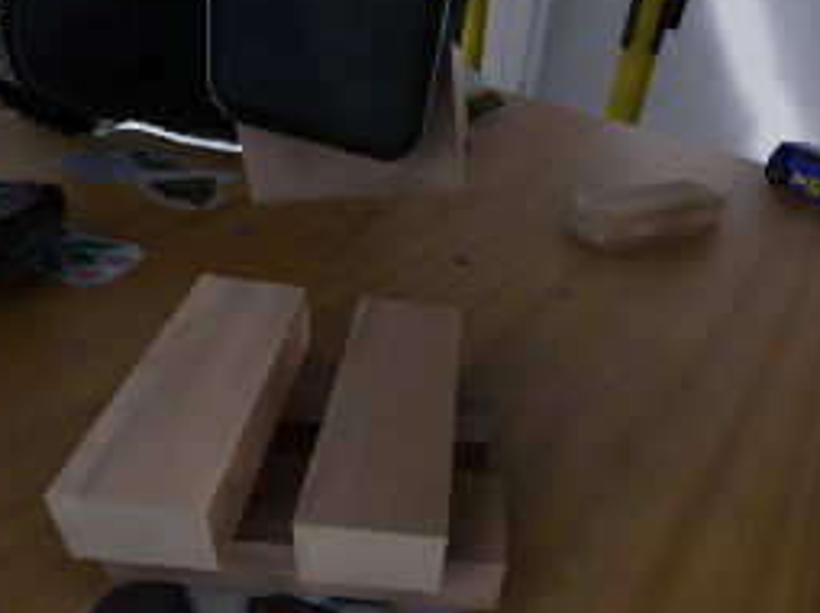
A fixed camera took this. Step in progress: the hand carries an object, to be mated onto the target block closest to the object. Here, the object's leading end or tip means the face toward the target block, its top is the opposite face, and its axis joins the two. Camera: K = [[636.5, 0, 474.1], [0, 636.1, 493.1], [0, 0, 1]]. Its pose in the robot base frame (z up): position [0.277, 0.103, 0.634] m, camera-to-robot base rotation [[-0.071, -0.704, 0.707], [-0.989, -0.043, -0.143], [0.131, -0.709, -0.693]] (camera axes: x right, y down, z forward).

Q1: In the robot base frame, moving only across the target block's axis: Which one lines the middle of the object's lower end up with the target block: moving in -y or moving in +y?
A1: -y
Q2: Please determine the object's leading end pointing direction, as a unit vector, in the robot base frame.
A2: [-0.20, -0.17, -0.97]
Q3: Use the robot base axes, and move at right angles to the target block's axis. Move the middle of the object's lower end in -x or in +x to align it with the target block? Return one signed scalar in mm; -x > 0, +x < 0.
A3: +9.6
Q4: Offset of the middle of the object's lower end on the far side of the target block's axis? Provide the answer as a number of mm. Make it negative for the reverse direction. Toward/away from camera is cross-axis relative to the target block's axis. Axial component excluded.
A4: +9.6
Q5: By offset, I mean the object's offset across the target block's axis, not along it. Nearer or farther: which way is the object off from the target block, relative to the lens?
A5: Farther
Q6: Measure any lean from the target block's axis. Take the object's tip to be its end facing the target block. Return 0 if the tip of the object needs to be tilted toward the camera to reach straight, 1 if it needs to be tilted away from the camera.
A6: 1
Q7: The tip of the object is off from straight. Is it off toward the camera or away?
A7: toward
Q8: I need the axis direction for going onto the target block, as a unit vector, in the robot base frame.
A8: [0.00, 0.00, -1.00]
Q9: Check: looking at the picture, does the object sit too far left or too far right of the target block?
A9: Too far left
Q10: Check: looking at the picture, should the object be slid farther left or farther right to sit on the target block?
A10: Farther right
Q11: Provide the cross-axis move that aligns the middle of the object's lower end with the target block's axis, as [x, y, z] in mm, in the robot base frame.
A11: [-9.6, -2.6, 0.0]
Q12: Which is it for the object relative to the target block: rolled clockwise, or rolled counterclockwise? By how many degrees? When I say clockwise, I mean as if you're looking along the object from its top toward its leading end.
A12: 0 degrees
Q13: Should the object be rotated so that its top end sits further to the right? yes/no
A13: yes
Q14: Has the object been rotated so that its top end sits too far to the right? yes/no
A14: no
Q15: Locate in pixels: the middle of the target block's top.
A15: (395,392)
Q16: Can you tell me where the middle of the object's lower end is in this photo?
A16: (391,159)
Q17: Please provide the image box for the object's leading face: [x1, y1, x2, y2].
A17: [252, 135, 467, 203]
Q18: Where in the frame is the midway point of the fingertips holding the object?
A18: (360,169)
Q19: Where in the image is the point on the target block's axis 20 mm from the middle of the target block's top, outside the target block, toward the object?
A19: (400,300)
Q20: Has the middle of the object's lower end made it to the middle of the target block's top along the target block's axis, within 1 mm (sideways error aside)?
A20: no
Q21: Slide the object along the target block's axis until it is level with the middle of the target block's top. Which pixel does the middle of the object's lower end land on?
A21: (383,364)
